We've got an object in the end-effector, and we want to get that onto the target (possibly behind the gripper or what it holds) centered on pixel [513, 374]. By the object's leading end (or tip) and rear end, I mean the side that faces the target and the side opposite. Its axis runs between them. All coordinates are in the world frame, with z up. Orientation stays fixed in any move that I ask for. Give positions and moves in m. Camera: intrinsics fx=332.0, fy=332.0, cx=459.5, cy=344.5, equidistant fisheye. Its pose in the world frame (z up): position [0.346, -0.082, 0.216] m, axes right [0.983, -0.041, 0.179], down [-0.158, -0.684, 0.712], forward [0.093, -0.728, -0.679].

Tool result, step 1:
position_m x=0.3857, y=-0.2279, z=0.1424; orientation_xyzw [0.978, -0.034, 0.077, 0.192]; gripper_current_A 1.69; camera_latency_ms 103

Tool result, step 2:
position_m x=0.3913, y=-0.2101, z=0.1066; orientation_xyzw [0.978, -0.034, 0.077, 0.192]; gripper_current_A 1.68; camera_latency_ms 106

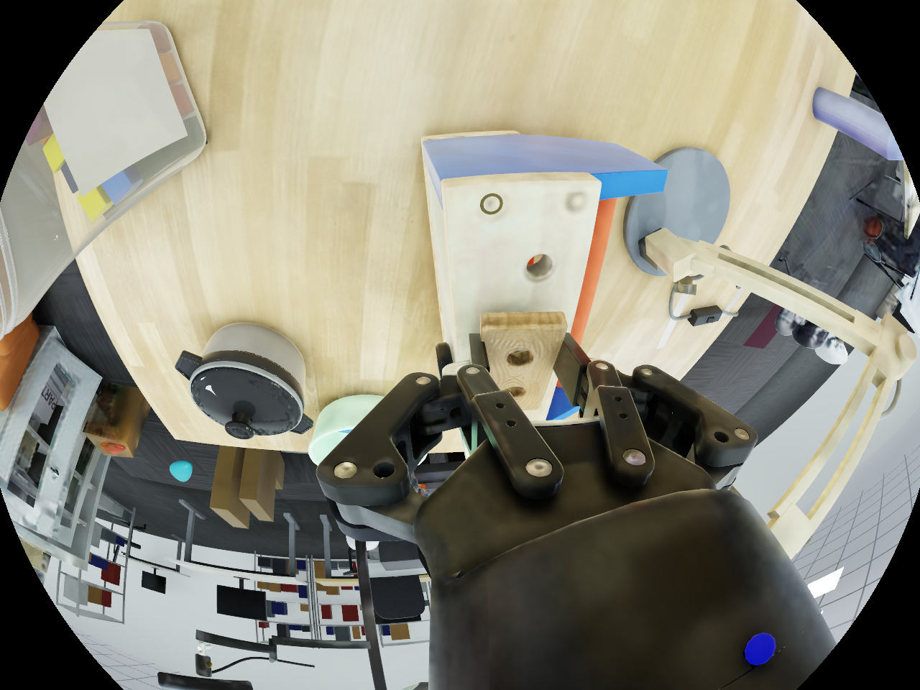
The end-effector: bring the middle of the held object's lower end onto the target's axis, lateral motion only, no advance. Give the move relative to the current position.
x=0.0036, y=-0.0235, z=0.0000
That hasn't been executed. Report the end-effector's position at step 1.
x=0.3857, y=-0.2279, z=0.1424
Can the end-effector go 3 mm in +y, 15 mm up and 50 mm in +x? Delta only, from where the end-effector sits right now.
x=0.0500, y=0.0030, z=0.0150
